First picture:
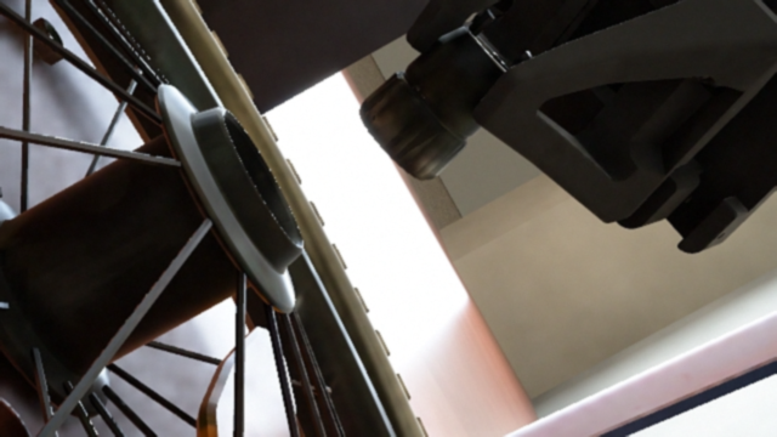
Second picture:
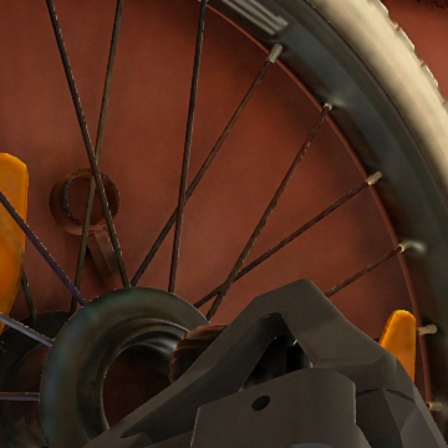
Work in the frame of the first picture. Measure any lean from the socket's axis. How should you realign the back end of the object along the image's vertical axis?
Tilt it down
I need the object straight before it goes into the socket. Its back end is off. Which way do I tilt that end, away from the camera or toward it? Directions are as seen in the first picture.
Away from the camera.
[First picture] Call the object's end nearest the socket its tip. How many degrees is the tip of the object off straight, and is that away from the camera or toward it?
8.0°, away from the camera
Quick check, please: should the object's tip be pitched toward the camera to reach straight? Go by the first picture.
Yes
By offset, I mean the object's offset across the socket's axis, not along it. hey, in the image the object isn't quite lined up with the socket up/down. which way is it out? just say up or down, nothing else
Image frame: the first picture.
down
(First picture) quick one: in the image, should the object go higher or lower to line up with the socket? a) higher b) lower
a
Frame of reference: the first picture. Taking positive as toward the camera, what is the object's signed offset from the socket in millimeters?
-1.0 mm
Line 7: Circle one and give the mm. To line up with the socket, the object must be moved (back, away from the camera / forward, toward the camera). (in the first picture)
Forward, toward the camera, 1.0 mm
